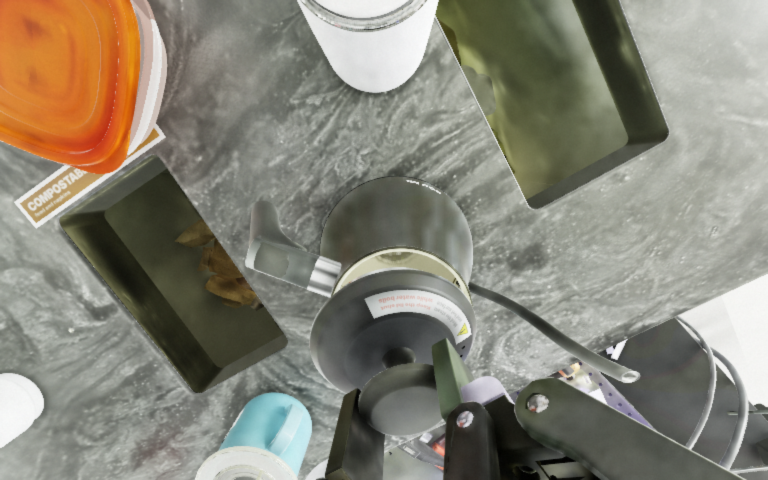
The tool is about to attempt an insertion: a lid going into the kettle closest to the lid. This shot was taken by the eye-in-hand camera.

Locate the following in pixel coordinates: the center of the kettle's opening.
(400, 317)
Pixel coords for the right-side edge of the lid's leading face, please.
(456, 315)
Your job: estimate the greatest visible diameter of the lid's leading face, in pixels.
135 px
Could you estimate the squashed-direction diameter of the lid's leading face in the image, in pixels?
101 px
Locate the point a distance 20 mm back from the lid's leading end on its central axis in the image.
(397, 354)
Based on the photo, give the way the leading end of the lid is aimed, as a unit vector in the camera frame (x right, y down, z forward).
[-0.13, -0.46, 0.88]
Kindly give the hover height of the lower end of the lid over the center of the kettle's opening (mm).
14.1 mm
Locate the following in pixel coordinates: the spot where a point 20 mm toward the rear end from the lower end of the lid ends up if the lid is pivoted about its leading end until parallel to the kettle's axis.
(391, 344)
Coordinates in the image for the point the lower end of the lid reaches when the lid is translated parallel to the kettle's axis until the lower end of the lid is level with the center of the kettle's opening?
(391, 311)
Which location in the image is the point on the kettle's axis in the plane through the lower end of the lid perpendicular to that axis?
(401, 329)
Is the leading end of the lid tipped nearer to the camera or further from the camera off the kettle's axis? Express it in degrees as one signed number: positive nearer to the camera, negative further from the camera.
16
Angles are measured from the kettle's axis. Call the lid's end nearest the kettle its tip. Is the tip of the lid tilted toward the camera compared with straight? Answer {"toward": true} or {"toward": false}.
{"toward": true}
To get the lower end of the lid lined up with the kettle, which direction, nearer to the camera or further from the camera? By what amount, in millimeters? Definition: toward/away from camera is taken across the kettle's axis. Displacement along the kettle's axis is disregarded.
Further, 3.7 mm
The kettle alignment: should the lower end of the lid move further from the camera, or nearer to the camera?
Further
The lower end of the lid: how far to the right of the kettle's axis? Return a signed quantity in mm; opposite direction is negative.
-5.1
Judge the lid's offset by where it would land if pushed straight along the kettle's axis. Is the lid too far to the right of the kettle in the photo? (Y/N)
N
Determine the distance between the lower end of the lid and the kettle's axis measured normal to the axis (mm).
6.3 mm
